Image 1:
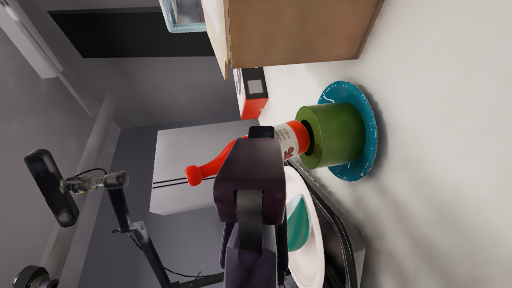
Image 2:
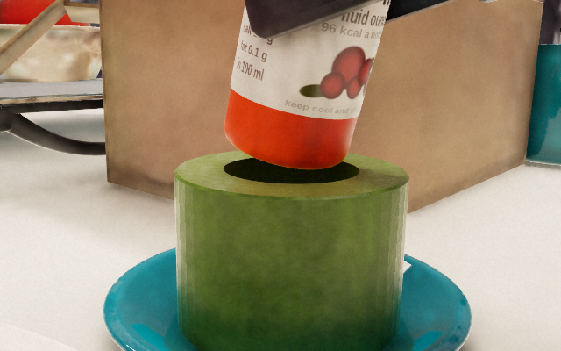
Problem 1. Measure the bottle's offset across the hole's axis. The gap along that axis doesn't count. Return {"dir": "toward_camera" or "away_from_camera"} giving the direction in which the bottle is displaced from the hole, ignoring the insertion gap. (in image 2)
{"dir": "away_from_camera"}
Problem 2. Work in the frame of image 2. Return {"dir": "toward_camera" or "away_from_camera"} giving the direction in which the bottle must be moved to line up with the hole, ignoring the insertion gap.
{"dir": "toward_camera"}
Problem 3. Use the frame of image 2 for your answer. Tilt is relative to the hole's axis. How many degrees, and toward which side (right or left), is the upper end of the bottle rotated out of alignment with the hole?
12° to the right
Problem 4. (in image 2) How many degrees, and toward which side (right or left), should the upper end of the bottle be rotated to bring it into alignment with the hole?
12° to the left
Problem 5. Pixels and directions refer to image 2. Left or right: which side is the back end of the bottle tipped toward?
Right
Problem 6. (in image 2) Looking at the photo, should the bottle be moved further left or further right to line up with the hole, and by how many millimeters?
Further right, 2 mm
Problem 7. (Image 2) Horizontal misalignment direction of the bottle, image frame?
left
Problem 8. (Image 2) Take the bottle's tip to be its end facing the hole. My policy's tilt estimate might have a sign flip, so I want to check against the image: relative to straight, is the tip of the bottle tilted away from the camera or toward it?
The tip is tilted away from the camera.
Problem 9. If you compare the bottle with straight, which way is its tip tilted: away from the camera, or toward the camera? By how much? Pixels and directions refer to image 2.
Away from the camera, 9 degrees
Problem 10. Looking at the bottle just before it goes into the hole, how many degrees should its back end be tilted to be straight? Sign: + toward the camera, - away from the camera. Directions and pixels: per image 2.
-9°
